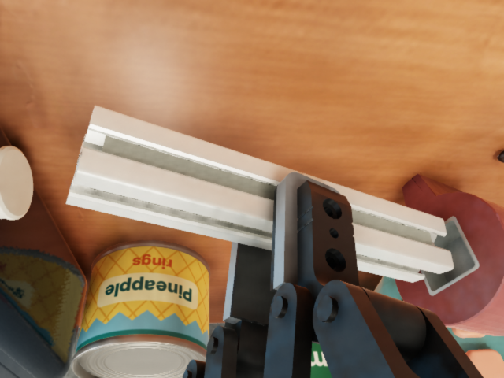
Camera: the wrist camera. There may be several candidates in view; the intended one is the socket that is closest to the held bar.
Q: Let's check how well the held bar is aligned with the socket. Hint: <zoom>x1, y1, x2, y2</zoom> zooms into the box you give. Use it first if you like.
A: <zoom>274, 148, 504, 378</zoom>
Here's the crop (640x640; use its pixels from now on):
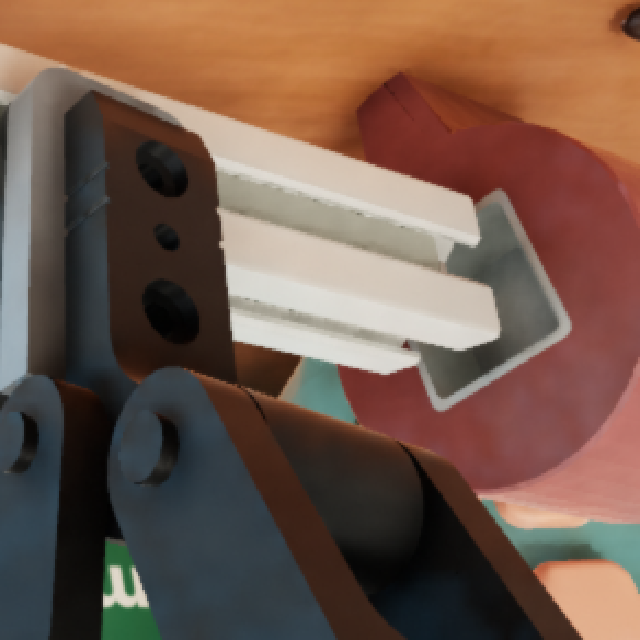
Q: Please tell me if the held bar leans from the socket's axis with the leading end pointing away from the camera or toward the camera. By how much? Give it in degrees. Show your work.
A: If it were straight, the held bar would be seen about 43° from end-on
It's seen about 42° from end-on
Its rear end leans 43 - 42 = 1° toward the camera, so its leading end points away from the camera
Final answer: away, 1°
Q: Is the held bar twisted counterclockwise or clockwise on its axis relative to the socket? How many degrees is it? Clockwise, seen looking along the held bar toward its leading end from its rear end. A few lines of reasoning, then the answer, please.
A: Across its leading end, its midline runs from (411, 218) to (437, 357)
Matched to the socket, that would run from (398, 226) to (452, 351)
So it's rolled about 14° clockwise
Final answer: clockwise, 14°
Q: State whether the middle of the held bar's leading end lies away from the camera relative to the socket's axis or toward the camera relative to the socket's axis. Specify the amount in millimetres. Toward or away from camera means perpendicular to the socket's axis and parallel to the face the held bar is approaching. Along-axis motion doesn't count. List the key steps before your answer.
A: Leading end at (424, 286), socket at (468, 299)
Gap along the axis ≈ 11.8 mm
Pushed straight in, it lands at (480, 303)
Its miss has a component of 12.0 px toward the camera
Scale that way ≈ 5.67 px/mm
Offset = 12.0 / 5.67 = 2.1 mm
Final answer: toward, 2.1 mm
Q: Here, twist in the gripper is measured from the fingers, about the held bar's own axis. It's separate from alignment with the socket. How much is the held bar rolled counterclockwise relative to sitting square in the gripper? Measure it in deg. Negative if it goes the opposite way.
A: -6
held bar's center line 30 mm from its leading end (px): (265, 242)
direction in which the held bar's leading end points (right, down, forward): [0.88, 0.25, 0.41]
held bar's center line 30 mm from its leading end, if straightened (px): (264, 238)
